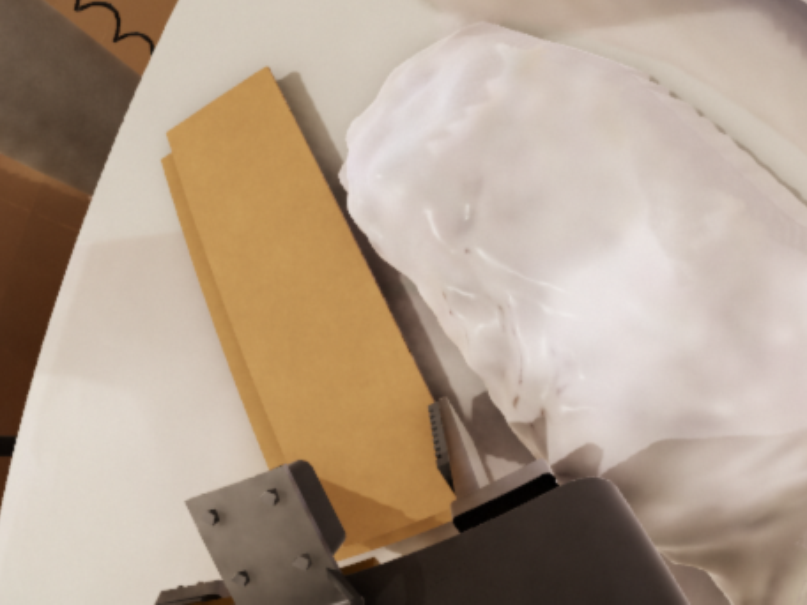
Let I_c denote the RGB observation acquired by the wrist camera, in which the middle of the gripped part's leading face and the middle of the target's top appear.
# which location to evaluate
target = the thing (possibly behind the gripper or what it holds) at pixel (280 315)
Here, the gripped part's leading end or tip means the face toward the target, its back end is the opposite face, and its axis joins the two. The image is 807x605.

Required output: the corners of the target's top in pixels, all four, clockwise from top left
[159, 159], [258, 93], [458, 518], [311, 569]
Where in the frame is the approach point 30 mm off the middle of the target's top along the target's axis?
[246, 306]
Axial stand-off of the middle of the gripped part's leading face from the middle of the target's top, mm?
3.5 mm
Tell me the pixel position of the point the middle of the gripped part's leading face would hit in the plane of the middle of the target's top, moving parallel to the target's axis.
[298, 290]
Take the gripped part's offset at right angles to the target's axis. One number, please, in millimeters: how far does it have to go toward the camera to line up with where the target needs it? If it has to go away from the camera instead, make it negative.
-4.9 mm
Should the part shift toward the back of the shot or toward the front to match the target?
Toward the back
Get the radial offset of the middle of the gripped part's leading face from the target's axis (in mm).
13.3 mm
